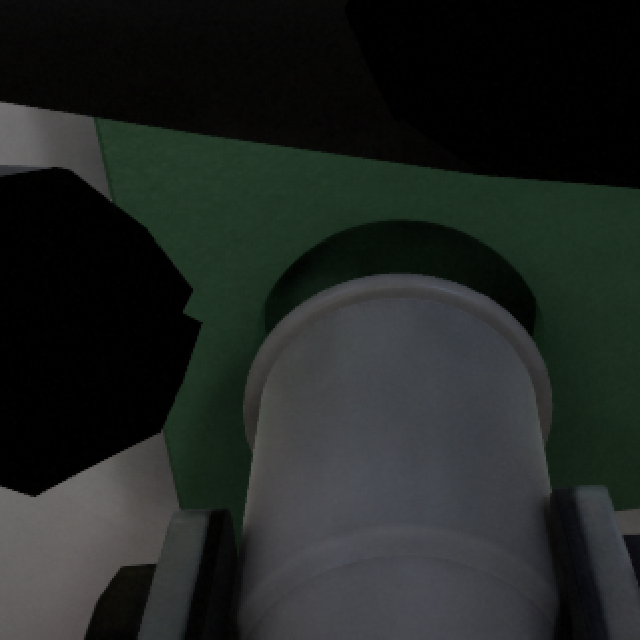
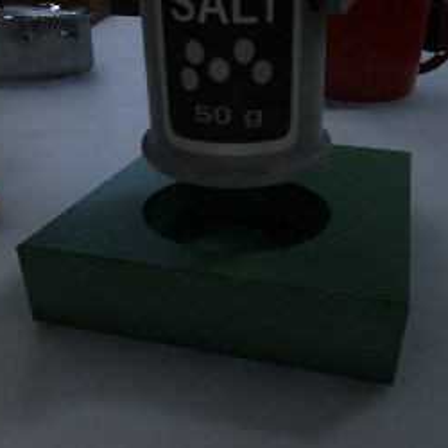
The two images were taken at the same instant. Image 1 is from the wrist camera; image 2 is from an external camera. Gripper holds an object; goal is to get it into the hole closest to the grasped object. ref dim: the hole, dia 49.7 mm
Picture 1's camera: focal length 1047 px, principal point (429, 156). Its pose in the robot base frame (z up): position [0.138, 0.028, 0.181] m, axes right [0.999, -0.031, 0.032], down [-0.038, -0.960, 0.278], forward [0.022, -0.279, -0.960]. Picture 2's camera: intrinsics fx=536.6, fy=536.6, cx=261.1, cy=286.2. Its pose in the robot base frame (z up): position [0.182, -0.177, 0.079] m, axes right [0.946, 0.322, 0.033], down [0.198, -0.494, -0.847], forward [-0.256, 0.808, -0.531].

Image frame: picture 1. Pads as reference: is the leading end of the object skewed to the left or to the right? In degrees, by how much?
0 deg

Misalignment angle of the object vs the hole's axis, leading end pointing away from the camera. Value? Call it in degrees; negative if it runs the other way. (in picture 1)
-5

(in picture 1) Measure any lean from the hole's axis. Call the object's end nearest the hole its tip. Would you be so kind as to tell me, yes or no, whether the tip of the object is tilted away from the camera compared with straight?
No

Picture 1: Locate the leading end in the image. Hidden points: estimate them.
(398, 403)

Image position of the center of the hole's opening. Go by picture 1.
(400, 360)

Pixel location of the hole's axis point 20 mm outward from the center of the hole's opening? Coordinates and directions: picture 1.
(401, 422)

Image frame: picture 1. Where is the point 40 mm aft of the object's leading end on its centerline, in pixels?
(400, 599)

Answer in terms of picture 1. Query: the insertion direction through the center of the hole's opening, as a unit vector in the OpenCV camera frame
[-0.03, -0.28, 0.96]

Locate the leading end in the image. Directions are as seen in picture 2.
(237, 150)

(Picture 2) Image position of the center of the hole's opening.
(237, 207)

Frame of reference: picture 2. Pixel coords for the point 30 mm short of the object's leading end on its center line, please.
(234, 18)

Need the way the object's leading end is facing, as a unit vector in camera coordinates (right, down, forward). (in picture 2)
[-0.01, 0.80, 0.60]

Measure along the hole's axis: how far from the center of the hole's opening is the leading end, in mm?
15 mm

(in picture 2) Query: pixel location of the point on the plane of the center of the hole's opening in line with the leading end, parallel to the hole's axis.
(236, 206)

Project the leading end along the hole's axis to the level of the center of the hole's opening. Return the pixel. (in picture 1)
(398, 357)
